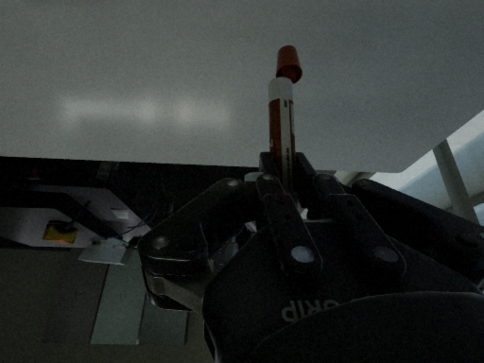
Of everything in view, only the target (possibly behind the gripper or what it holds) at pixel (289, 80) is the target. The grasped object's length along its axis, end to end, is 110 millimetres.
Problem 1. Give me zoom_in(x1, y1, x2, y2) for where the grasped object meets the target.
zoom_in(210, 30, 310, 130)
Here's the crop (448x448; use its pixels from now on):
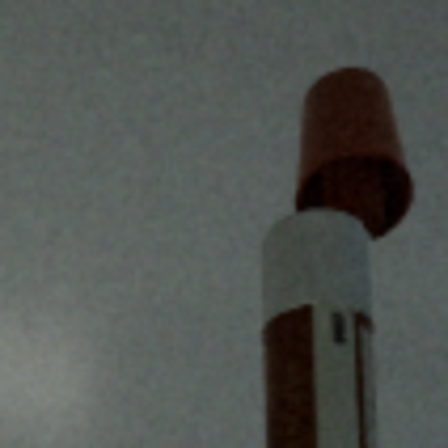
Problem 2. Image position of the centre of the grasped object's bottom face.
(313, 242)
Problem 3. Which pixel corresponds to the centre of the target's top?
(355, 225)
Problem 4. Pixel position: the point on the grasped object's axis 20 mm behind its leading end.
(317, 353)
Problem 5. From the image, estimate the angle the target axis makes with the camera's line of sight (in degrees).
42.4°
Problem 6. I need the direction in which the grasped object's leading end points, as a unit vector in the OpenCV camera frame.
[0.01, -0.96, 0.26]
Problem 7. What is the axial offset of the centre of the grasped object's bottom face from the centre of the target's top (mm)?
2.4 mm
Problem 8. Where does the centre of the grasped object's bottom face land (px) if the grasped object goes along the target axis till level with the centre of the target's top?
(313, 232)
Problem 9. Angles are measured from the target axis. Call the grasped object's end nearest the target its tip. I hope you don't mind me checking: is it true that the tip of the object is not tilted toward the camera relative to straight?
No
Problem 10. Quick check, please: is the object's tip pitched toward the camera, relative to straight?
Yes
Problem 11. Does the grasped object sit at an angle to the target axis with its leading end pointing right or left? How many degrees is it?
right, 1.4°
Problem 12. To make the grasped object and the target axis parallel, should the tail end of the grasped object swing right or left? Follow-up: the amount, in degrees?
right, 1.4°
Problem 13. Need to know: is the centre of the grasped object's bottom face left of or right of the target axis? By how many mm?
left, 6.8 mm
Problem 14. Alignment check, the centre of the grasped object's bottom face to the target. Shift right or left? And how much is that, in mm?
right, 6.8 mm
